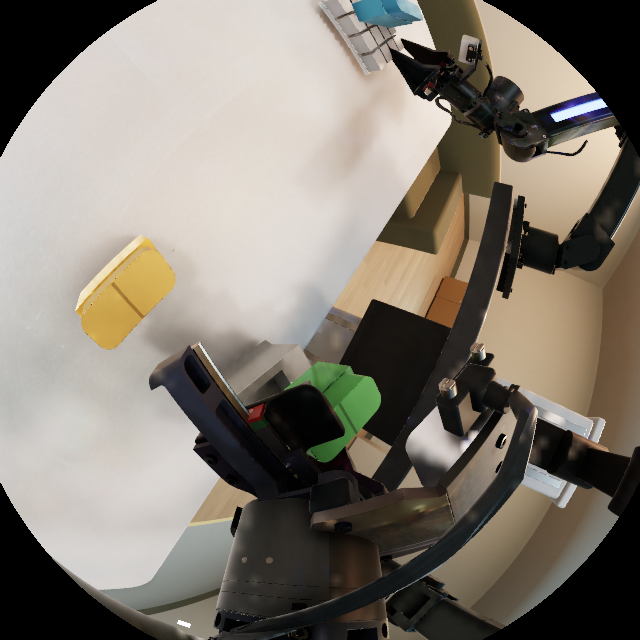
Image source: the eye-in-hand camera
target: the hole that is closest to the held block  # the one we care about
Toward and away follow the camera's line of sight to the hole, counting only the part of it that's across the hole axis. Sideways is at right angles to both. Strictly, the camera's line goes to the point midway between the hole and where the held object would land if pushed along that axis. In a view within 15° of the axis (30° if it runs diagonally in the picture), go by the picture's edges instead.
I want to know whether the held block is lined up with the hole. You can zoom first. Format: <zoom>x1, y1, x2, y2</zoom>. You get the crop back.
<zoom>170, 290, 410, 530</zoom>
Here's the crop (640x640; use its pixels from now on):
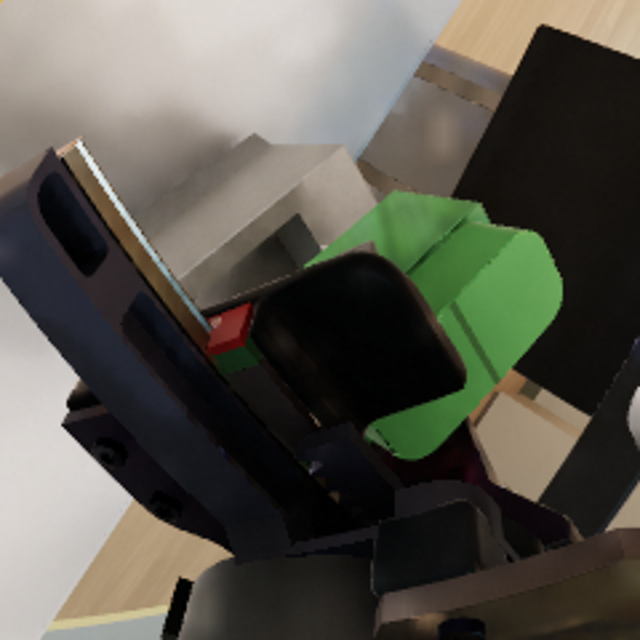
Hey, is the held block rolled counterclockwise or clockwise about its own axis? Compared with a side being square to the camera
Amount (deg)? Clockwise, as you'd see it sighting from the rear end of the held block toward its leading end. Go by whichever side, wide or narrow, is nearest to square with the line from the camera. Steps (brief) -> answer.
Across its leading end, its midline runs from (265, 361) to (417, 228)
Square to the camera, that would run from (303, 387) to (386, 197)
So it's rolled about 29° clockwise
=> 29 deg clockwise
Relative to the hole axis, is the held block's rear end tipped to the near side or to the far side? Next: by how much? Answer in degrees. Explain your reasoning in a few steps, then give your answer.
If it were straight, the held block would be seen about 36° from end-on
It's seen about 34° from end-on
Its rear end leans 36 - 34 = 2° to the near side, so its leading end points to the far side
=> 2 deg to the near side
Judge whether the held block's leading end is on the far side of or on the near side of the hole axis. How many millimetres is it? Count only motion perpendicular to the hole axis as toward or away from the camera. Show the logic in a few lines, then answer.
Leading end at (345, 292), hole at (252, 311)
Gap along the axis ≈ 25.9 mm
Pushed straight in, it lands at (300, 278)
Its miss has a component of 32.7 px to the far side
Scale that way ≈ 2.71 px/mm
Offset = 32.7 / 2.71 = 12.1 mm
=> 12.1 mm to the far side
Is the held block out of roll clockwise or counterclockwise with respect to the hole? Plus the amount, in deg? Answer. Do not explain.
0 deg
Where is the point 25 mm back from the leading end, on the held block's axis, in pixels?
(394, 313)
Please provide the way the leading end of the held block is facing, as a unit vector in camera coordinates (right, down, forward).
[-0.58, 0.05, 0.81]
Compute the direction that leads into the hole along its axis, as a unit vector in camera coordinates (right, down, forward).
[-0.63, 0.08, 0.77]
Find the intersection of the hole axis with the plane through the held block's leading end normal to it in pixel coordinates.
(294, 330)
